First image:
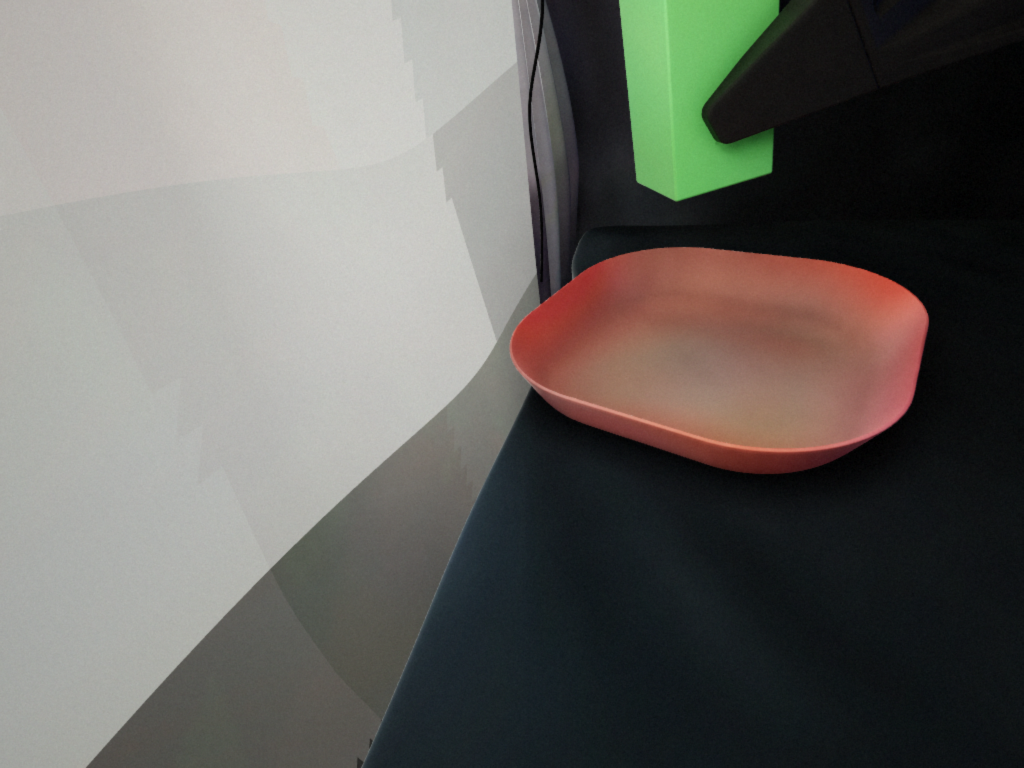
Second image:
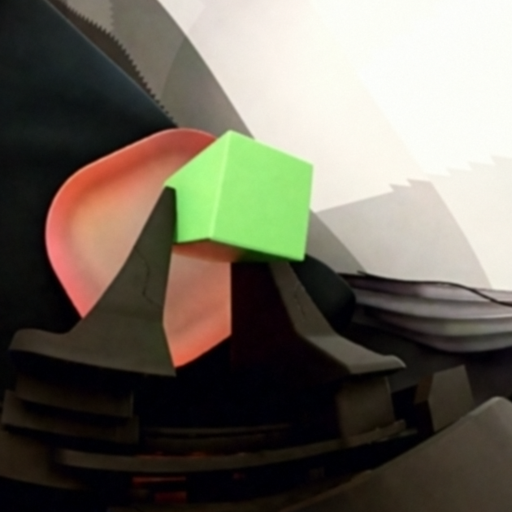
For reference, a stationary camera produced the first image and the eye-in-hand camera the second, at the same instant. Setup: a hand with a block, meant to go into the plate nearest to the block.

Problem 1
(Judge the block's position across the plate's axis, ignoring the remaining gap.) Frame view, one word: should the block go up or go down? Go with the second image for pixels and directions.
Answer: down

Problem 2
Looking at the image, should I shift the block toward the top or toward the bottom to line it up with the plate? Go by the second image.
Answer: Shift it toward the bottom of the image.

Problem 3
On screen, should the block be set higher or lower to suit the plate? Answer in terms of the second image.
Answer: lower

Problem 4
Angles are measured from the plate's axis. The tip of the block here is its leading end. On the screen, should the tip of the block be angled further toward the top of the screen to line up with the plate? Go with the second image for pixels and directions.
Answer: Yes

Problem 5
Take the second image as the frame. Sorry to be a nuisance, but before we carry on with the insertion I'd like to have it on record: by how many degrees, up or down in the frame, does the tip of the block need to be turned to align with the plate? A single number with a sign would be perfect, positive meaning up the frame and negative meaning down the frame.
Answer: +5°

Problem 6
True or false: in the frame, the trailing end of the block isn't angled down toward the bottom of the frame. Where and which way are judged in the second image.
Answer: True

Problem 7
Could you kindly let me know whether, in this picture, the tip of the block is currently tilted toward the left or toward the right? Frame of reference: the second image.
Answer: The tip is tilted toward the left.

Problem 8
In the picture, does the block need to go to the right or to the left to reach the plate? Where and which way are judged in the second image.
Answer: It needs to go to the right.
